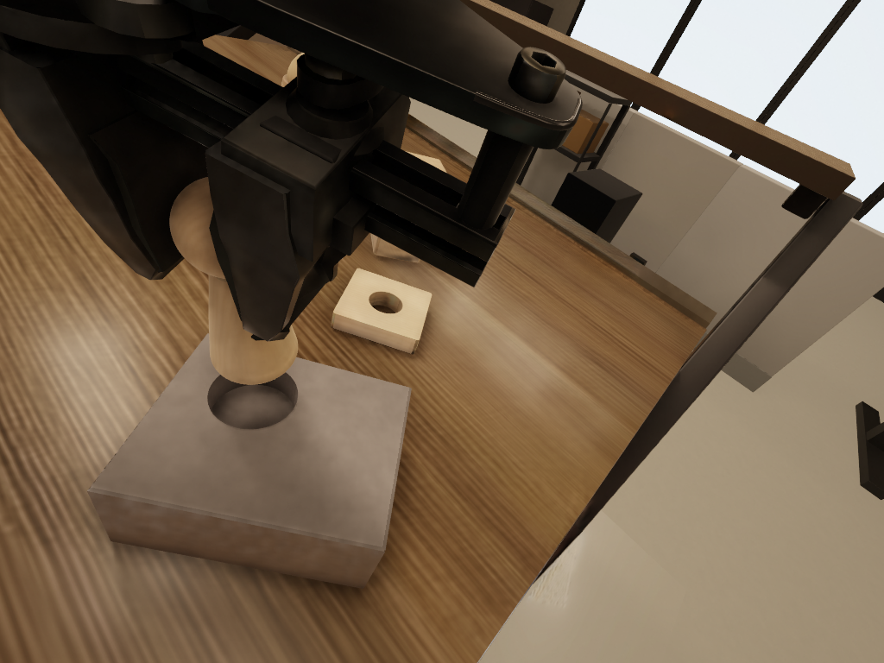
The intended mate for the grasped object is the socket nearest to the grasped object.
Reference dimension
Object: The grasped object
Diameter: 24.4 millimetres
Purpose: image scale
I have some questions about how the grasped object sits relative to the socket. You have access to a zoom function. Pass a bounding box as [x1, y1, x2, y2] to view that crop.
[180, 320, 360, 500]
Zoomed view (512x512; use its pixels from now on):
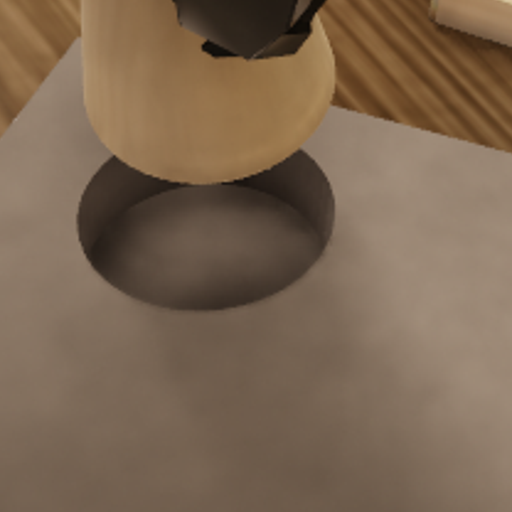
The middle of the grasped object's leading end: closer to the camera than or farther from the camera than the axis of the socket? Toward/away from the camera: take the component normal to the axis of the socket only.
Farther
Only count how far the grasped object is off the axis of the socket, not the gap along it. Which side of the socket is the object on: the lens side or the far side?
the far side
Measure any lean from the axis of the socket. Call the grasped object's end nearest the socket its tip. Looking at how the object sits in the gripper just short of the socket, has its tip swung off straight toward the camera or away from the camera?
Its tip has swung 14.3° away from the camera.
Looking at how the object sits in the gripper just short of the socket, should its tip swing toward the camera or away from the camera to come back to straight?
Its tip should swing 14.3° toward the camera.
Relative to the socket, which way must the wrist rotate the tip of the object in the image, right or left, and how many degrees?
Left, 6.7 degrees
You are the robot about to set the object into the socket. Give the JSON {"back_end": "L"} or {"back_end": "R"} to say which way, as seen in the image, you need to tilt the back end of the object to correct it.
{"back_end": "R"}
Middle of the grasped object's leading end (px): [214, 79]
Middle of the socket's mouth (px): [211, 210]
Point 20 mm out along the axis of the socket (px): [217, 88]
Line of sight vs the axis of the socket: 37.8°
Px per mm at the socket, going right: 9.8
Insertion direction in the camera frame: [-0.31, 0.71, 0.63]
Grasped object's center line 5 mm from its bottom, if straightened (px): [215, 46]
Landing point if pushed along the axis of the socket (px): [209, 179]
